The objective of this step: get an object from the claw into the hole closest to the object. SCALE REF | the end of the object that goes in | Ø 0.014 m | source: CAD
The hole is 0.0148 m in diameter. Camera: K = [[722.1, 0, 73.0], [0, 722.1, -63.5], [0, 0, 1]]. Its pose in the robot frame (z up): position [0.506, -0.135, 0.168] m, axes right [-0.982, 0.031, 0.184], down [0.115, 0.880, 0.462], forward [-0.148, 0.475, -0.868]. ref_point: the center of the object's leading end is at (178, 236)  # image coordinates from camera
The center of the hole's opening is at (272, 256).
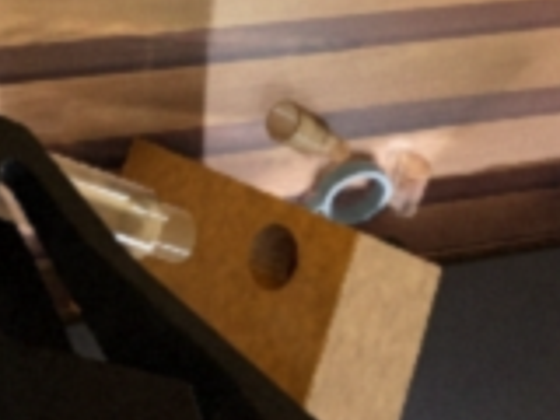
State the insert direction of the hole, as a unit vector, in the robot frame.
[-0.79, 0.61, 0.00]

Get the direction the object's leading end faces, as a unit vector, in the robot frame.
[-0.79, 0.61, -0.02]

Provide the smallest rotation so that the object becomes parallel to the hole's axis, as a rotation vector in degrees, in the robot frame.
[1, 1, 0]

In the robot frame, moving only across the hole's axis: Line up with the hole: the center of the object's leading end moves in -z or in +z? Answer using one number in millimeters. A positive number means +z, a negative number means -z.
-3.3

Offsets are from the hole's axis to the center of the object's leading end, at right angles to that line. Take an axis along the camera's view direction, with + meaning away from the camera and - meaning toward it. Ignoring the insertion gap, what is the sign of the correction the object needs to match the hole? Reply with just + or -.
+

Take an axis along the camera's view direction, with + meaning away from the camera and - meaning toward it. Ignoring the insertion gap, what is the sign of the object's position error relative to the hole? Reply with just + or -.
-

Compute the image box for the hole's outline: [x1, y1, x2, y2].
[248, 223, 298, 290]

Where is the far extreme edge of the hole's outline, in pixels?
(249, 247)

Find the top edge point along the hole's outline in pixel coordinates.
(280, 224)

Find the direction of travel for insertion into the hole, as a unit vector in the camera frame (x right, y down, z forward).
[0.80, 0.45, 0.41]

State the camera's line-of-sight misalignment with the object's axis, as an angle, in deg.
49 degrees

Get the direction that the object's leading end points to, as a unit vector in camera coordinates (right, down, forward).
[0.79, 0.43, 0.43]

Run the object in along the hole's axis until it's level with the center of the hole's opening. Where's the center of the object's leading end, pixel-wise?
(274, 272)

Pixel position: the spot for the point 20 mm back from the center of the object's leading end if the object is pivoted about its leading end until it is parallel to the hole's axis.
(105, 208)

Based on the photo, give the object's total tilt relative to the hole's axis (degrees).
1 degree
